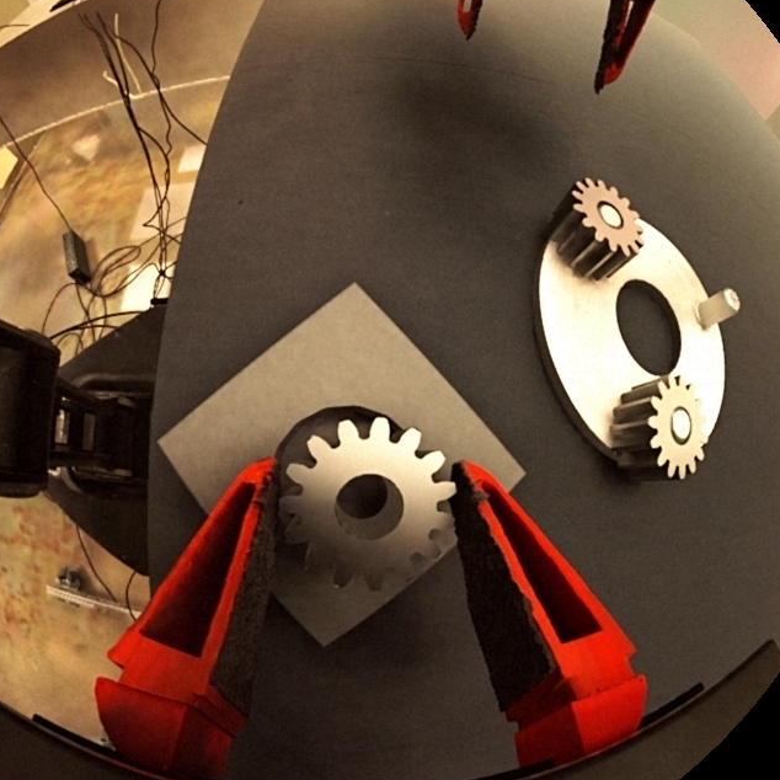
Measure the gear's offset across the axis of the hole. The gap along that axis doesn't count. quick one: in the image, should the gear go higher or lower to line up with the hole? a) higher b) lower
a
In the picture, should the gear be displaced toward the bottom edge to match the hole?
No
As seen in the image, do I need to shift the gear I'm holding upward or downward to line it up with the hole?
upward
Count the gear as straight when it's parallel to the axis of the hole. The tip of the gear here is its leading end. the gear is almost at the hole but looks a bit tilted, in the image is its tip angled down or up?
its tip is angled up.
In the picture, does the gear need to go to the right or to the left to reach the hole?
It needs to go to the left.
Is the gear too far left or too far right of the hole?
right
